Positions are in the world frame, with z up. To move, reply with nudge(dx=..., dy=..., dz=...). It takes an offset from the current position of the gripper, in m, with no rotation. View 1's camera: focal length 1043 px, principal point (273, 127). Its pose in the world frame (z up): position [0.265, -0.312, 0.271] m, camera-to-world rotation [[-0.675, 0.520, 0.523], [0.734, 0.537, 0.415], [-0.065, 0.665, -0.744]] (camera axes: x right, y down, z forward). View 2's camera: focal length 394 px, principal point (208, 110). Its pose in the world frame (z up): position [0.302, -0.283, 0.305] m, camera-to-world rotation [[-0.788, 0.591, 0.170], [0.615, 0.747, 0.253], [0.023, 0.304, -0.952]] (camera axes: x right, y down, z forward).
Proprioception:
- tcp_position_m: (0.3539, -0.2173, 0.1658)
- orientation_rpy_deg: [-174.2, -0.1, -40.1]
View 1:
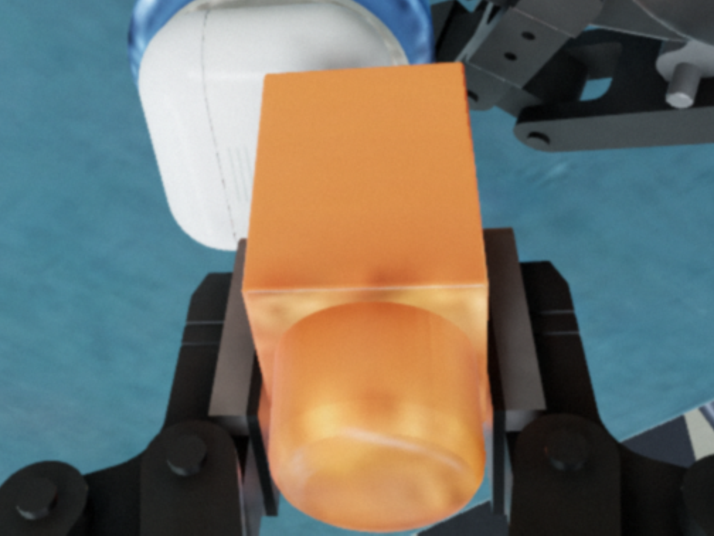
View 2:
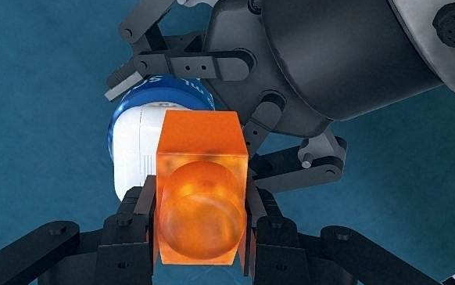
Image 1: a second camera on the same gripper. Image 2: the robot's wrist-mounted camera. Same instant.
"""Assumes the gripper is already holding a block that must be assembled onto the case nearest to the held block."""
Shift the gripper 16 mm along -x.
nudge(dx=-0.0160, dy=0.0000, dz=0.0000)
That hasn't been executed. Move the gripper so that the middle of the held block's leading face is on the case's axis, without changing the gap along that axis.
nudge(dx=0.0165, dy=-0.0099, dz=0.0000)
